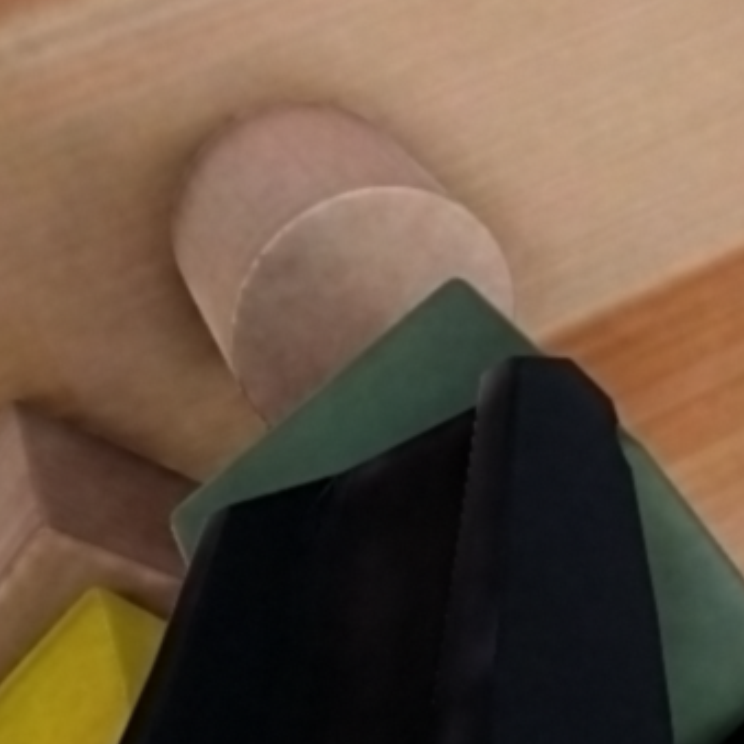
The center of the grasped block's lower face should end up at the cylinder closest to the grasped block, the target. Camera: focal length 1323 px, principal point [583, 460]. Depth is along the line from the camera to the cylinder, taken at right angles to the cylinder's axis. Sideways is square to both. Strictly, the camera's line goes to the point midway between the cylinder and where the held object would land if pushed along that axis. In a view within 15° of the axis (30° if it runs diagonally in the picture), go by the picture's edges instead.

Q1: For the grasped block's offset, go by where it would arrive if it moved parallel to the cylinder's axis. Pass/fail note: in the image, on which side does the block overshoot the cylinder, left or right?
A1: Left

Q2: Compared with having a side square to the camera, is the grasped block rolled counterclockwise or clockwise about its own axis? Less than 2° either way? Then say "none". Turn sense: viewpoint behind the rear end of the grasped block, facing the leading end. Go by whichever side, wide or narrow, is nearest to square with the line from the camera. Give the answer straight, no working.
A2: counterclockwise
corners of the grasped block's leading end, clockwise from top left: [159, 516], [460, 264], [628, 480], [374, 696]
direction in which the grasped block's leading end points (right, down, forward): [-0.43, -0.47, 0.77]
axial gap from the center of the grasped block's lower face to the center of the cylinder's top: 27.4 mm
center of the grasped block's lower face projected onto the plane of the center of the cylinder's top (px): [315, 351]
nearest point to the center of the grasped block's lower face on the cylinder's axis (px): [490, 468]
